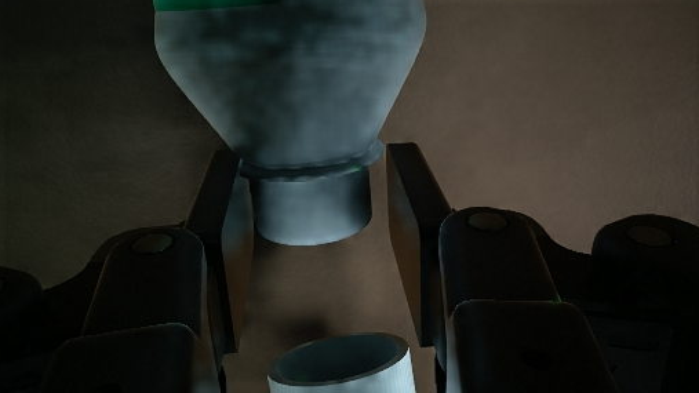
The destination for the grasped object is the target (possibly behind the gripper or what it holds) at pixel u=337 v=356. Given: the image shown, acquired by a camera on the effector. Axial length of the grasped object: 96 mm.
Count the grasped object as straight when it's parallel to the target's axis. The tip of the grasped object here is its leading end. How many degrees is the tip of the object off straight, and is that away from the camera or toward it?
18°, away from the camera
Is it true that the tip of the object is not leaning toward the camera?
Yes
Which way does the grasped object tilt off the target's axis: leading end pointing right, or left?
Left
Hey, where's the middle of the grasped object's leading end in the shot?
(315, 221)
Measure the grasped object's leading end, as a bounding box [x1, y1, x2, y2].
[257, 199, 372, 247]
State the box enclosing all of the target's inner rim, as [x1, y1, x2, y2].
[276, 335, 399, 382]
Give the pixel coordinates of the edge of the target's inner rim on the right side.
(398, 344)
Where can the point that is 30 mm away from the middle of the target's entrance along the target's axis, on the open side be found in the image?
(313, 215)
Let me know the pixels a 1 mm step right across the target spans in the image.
4.8
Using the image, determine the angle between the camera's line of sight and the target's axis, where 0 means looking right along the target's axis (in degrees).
71°
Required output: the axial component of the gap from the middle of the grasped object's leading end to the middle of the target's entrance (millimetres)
28.7 mm
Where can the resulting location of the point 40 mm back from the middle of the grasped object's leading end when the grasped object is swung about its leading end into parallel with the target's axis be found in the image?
(281, 26)
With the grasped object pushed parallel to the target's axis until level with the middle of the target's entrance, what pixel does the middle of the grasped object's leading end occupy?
(338, 356)
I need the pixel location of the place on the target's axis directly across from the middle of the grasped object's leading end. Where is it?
(314, 221)
